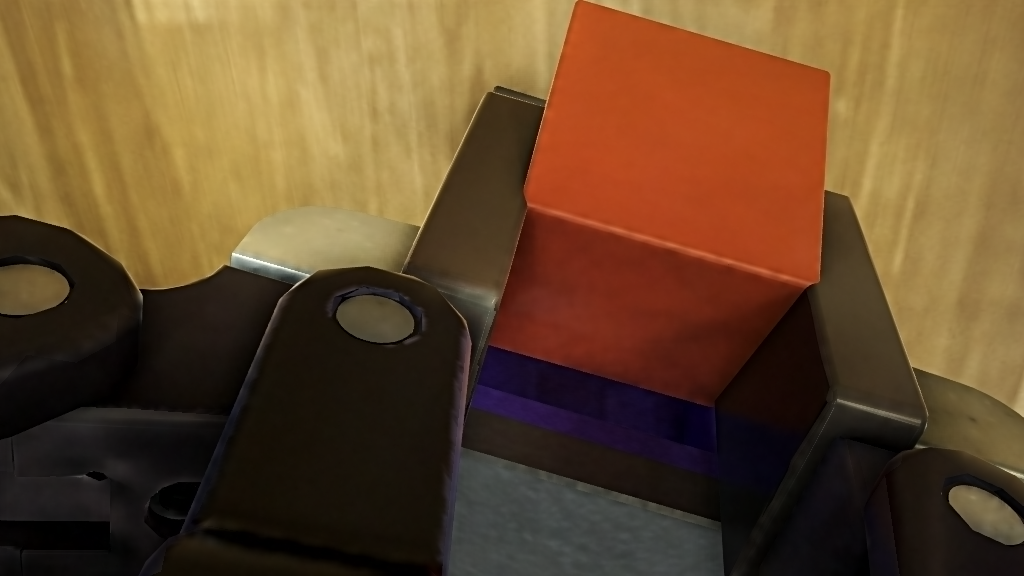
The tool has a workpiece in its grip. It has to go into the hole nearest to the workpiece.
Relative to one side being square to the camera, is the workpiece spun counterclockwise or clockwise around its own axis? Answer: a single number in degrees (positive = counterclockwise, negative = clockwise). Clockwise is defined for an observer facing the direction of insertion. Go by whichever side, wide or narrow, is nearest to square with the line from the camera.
13

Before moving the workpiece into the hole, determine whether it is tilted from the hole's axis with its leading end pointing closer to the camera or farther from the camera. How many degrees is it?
24 degrees farther

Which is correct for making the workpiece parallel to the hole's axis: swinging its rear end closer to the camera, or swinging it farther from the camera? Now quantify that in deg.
24 degrees farther

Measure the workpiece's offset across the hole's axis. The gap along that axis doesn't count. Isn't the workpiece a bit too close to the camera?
Yes

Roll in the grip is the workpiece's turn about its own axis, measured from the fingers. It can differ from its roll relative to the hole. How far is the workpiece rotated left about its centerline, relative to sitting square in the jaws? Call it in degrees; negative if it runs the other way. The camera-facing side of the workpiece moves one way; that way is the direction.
-1

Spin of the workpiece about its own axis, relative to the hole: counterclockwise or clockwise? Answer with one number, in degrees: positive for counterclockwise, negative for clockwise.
0
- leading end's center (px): (615, 277)
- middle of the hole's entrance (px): (593, 330)
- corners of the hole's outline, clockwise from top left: (490, 230), (710, 295), (720, 455), (445, 374)
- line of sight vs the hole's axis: 55 degrees
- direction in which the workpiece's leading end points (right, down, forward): [-0.16, 0.50, 0.85]
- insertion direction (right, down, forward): [-0.25, 0.79, 0.57]
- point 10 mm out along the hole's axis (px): (620, 262)
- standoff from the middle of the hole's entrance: 9 mm
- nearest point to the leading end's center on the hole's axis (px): (616, 270)
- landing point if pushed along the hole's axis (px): (592, 337)
